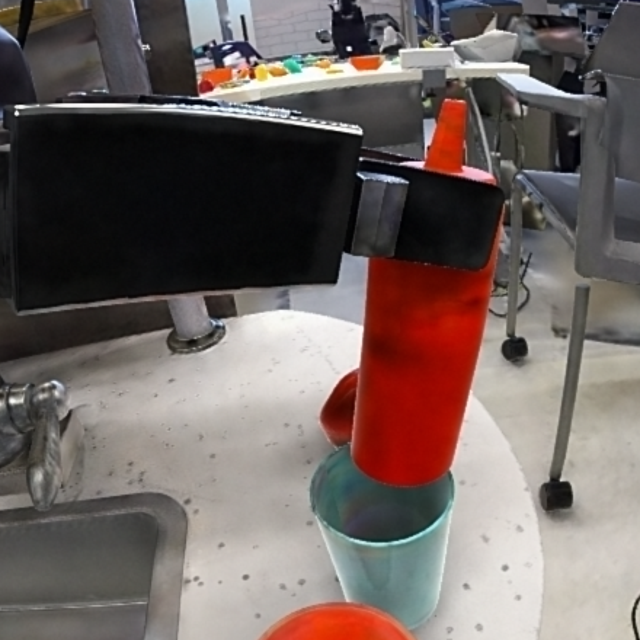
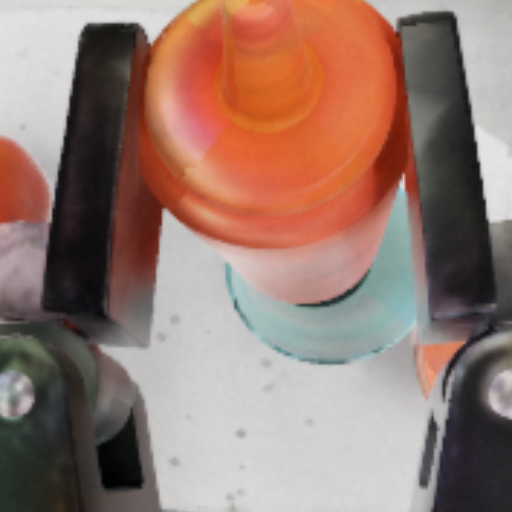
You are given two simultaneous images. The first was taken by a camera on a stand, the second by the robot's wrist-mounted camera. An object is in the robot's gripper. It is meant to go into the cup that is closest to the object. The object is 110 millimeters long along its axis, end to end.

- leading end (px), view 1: [402, 454]
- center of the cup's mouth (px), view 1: [381, 486]
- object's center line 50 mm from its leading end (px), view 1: [412, 315]
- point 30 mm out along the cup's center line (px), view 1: [375, 416]
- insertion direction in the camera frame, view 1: [0.10, 0.75, 0.65]
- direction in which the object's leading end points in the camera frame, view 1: [-0.01, 0.81, 0.59]
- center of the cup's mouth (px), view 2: [333, 266]
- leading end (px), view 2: [302, 229]
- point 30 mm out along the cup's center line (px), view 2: [347, 274]
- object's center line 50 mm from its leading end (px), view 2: [296, 196]
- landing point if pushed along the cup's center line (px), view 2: [301, 228]
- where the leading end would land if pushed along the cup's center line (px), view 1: [402, 466]
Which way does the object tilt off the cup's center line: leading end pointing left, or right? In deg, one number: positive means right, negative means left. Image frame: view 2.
4
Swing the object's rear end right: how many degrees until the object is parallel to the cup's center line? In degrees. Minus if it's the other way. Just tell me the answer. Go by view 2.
4
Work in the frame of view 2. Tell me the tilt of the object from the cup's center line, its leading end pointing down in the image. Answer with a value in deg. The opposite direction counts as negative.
7
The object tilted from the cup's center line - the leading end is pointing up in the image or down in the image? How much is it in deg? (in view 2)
down, 7°
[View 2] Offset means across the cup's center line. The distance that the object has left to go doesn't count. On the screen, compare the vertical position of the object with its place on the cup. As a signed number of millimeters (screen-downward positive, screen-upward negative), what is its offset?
-8.8 mm
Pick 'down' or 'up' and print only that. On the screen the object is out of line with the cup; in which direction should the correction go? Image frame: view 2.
down
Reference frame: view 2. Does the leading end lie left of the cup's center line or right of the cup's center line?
left
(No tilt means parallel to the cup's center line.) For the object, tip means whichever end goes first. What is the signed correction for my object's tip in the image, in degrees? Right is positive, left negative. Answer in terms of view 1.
6°
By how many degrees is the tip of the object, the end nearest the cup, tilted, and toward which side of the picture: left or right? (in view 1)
6° to the left
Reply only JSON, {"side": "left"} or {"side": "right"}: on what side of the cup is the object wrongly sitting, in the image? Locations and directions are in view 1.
{"side": "right"}
